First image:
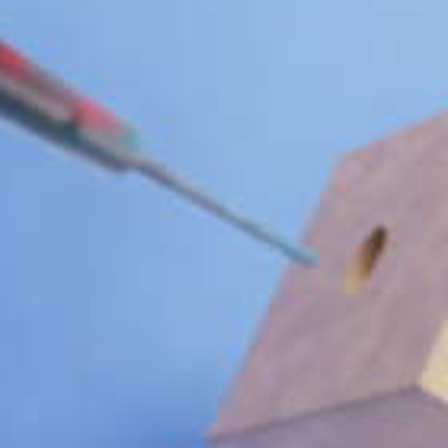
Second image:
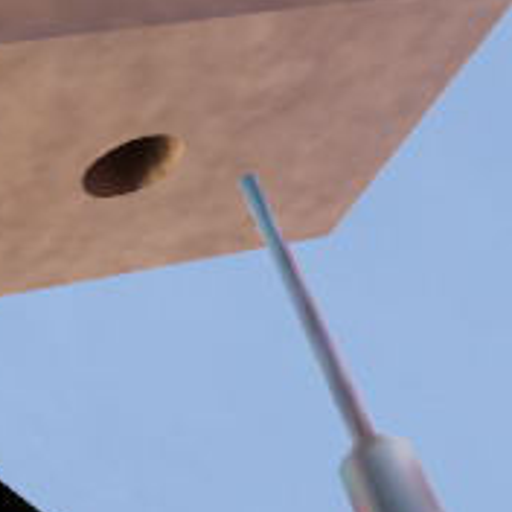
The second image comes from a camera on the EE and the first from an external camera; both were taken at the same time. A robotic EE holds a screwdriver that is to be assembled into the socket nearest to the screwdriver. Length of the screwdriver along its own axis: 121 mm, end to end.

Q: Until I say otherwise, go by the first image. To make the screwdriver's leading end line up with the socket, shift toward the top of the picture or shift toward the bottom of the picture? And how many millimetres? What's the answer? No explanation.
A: 2 mm up
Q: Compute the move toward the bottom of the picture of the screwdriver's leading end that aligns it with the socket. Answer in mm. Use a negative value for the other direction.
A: -2
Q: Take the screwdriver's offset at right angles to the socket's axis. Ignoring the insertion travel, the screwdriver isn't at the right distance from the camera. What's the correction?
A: Bring it closer to the camera.
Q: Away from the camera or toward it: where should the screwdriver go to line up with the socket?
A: Toward it
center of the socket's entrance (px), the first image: (364, 261)
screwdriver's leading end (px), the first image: (312, 261)
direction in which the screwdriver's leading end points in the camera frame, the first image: [0.81, 0.46, 0.36]
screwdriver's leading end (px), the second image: (246, 178)
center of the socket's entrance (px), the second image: (132, 166)
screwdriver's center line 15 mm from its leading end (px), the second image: (343, 391)
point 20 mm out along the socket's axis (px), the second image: (254, 464)
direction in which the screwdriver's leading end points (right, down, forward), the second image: [-0.37, -0.85, 0.38]
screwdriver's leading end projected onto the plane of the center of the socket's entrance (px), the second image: (234, 150)
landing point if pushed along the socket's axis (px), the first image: (332, 273)
